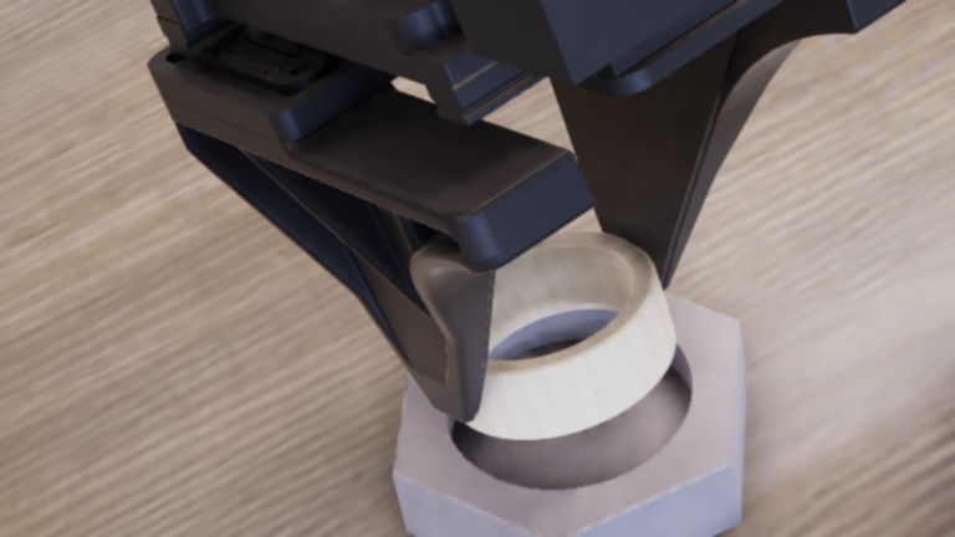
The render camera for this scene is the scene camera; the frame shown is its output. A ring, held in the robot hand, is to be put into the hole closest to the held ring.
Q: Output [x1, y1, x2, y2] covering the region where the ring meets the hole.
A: [350, 37, 850, 537]
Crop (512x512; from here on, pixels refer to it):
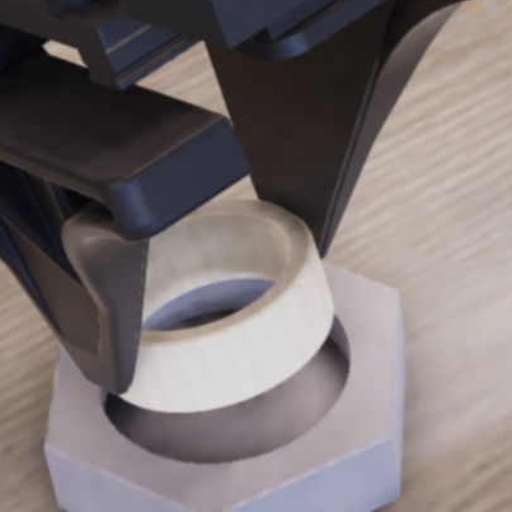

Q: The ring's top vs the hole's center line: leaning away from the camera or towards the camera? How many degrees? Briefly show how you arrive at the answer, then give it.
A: Bottom at (217, 336)
10 mm back along its center line: (202, 291)
If it were straight, that would be at (210, 296)
The difference has a component of 7.8 px away from the camera
At about 4.09 px/mm, that's 7.8 / 4.09 = 1.9 mm
Its top leans asin(1.9 / 10) = 11° that way, so its bottom points towards the camera
=> 11 degrees away

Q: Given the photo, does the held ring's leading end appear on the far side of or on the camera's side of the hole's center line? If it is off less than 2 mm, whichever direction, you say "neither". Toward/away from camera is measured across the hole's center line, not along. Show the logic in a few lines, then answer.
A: Bottom at (217, 336), hole at (223, 366)
Gap along the axis ≈ 7.8 mm
Pushed straight in, it lands at (223, 366)
Its miss has a component of 0.1 px away from the camera
Scale that way ≈ 4.1 px/mm
Offset = 0.1 / 4.1 = 0.0 mm
=> neither

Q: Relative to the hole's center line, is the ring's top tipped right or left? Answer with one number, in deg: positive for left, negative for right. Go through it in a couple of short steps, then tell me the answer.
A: Bottom at (217, 336)
10 mm back along its center line: (202, 291)
If it were straight, that would be at (210, 296)
The difference has a component of 6.5 px left
At about 5.76 px/mm, that's 6.5 / 5.76 = 1.1 mm
Its top leans asin(1.1 / 10) = 6° that way, so its bottom points right
=> +6

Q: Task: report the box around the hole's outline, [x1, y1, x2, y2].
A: [97, 274, 350, 463]

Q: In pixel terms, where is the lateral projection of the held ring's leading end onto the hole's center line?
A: (217, 336)
